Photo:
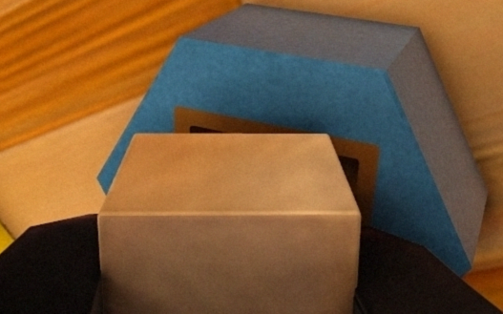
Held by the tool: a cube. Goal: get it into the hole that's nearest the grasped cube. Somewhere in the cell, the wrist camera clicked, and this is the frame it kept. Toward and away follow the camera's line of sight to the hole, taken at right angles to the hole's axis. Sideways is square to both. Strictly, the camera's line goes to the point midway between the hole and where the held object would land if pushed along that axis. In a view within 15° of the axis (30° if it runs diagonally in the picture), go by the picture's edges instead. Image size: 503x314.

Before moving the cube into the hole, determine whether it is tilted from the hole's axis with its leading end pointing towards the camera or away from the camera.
away

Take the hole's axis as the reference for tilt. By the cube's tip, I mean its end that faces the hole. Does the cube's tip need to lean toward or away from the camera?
It needs to lean toward the camera.

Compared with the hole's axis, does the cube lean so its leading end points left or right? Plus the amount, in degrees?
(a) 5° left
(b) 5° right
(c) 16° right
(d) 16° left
d

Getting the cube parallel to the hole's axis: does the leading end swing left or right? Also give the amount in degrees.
right, 16°

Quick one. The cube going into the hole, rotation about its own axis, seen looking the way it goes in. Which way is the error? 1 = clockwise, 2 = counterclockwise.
2

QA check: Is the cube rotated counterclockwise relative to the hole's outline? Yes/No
Yes

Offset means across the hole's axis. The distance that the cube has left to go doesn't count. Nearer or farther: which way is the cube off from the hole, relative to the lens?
Nearer
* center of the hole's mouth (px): [266, 220]
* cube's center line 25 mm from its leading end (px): [230, 307]
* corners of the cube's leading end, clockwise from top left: [133, 131], [329, 132], [321, 304], [140, 305]
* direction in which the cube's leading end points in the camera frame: [-0.04, -0.29, 0.96]
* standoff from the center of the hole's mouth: 16.8 mm
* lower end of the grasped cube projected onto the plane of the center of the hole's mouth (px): [270, 177]
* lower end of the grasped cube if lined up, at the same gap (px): [229, 268]
